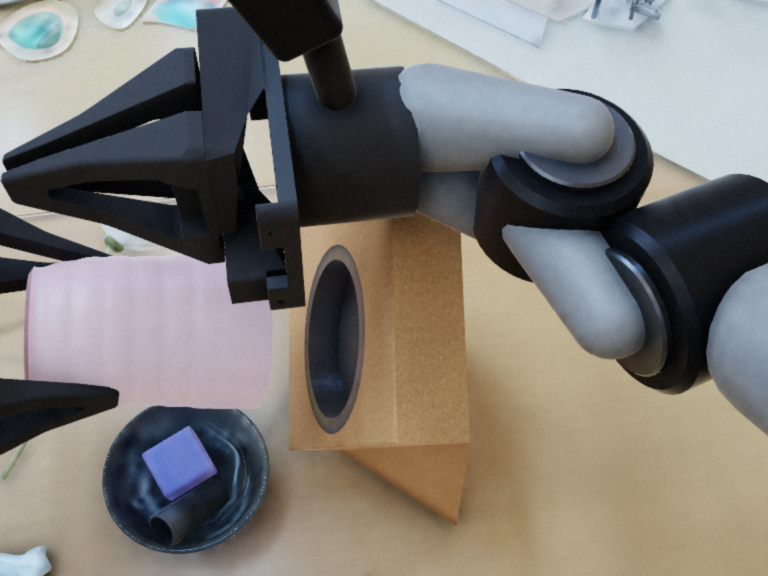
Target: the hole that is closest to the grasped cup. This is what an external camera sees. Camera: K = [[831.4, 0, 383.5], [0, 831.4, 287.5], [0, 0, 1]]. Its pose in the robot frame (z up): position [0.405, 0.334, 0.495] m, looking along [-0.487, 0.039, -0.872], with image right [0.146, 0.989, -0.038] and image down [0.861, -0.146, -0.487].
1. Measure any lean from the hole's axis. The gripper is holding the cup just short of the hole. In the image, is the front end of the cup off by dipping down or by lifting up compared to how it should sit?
up
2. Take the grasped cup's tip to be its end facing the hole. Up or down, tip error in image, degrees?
Up 2°
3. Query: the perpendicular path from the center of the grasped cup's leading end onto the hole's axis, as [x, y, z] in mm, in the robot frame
[7.3, 2.3, 5.6]
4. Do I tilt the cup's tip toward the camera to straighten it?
No.
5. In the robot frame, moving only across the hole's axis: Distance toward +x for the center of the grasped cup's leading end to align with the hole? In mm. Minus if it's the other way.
7.3
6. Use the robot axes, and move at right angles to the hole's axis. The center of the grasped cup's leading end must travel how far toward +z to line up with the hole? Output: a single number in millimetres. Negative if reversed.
5.6
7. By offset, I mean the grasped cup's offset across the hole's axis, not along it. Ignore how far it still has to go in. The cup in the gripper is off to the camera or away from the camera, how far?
Away from the camera, 8.8 mm.
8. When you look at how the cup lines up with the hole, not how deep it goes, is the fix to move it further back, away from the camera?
No
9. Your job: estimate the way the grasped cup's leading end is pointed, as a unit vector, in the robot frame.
[-0.01, 0.94, -0.33]
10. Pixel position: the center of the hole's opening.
[331, 338]
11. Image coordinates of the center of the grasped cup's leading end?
[257, 328]
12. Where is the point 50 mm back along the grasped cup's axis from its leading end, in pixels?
[151, 328]
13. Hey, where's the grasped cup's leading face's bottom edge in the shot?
[256, 408]
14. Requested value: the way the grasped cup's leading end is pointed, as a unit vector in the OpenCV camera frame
[0.94, 0.02, 0.33]
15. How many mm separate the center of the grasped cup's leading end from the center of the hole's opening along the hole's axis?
35.5 mm
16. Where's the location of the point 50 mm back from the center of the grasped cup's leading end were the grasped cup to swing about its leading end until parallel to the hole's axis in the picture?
[152, 324]
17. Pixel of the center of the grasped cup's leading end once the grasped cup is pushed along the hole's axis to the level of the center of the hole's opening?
[326, 331]
